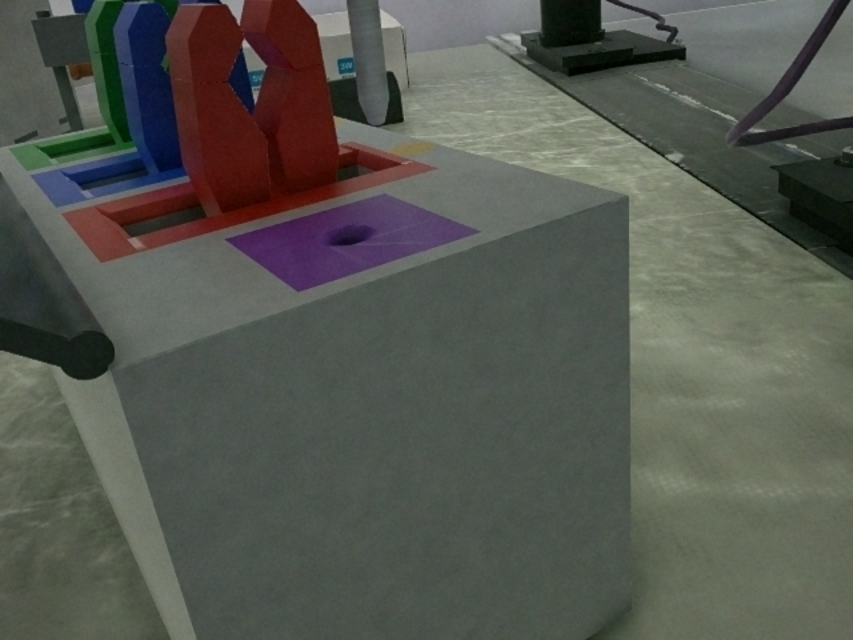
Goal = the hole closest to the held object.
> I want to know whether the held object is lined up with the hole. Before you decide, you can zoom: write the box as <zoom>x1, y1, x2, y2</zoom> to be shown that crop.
<zoom>250, 0, 590, 340</zoom>
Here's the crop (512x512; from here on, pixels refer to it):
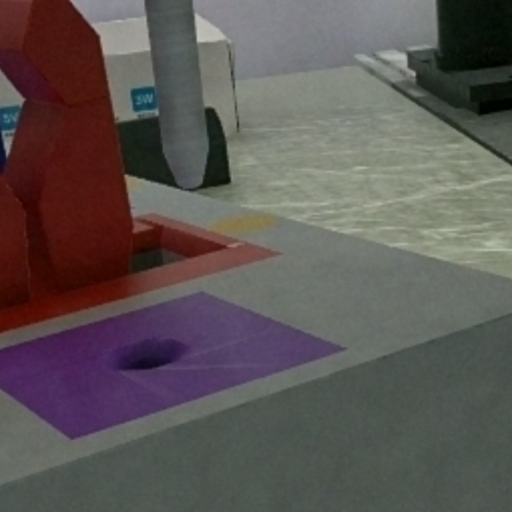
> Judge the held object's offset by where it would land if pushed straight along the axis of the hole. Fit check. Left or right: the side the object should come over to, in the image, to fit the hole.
Left
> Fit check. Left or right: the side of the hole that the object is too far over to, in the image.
Right
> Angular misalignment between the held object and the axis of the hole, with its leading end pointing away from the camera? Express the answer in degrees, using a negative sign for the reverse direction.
3
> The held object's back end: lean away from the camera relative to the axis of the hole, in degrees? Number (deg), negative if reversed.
-3
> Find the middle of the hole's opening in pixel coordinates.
[146, 355]
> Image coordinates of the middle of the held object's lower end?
[190, 185]
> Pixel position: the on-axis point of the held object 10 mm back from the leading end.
[179, 93]
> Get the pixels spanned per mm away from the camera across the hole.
2.8
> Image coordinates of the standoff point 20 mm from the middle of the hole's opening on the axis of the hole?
[118, 183]
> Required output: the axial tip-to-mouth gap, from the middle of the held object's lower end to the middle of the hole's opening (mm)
19
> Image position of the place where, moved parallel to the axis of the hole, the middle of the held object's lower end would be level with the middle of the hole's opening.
[212, 343]
